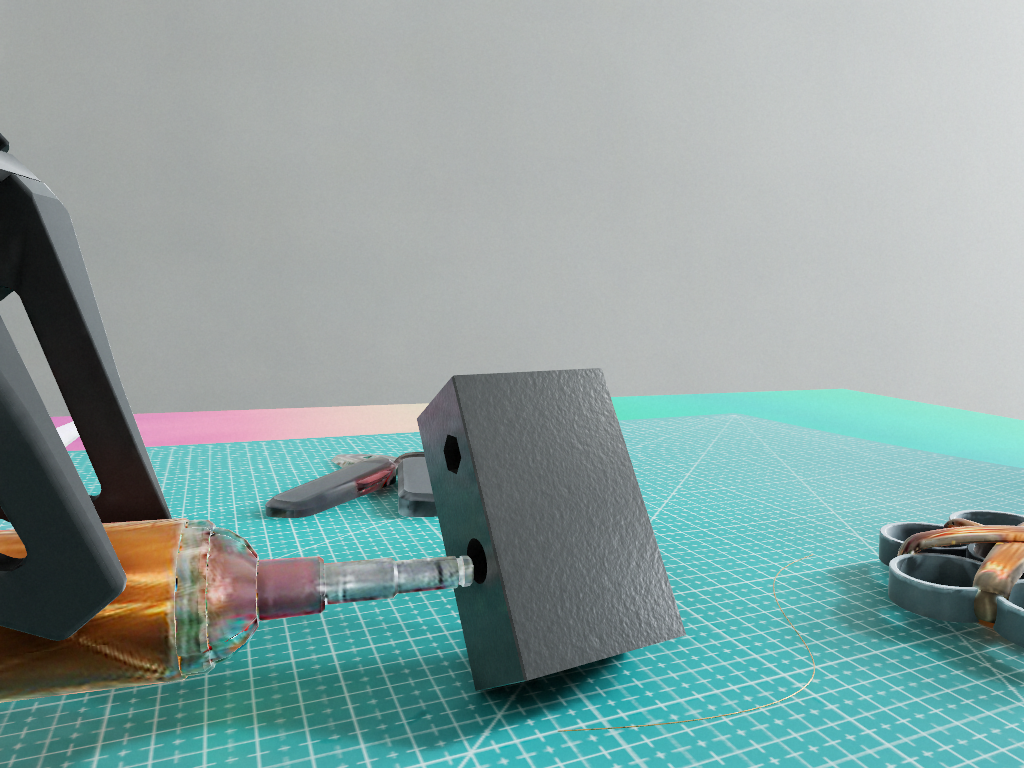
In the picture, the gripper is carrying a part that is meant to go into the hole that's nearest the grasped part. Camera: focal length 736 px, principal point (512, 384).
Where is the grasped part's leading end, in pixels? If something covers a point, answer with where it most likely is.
(471, 570)
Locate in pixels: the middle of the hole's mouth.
(476, 561)
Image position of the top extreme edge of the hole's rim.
(472, 538)
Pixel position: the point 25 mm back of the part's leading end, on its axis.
(357, 580)
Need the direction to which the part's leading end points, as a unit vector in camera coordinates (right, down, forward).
[0.96, -0.02, 0.27]
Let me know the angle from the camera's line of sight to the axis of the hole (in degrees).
65.2
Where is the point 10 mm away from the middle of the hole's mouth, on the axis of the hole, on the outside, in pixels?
(435, 568)
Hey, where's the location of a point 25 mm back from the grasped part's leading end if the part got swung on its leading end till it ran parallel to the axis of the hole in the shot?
(363, 591)
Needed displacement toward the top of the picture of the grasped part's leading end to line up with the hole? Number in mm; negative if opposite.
1.8
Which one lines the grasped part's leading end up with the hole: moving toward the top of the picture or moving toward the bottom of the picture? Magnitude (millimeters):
1.8 mm up
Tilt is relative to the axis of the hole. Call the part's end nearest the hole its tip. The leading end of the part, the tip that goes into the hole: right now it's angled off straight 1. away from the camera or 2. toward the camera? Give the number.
2
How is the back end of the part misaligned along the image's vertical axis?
Tilted up
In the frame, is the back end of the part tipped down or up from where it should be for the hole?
up
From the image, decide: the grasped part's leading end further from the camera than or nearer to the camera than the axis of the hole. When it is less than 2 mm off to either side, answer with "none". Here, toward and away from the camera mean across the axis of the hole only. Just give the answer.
none
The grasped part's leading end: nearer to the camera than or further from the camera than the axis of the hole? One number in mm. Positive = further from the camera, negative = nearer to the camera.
0.7
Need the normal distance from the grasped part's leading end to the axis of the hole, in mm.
1.9
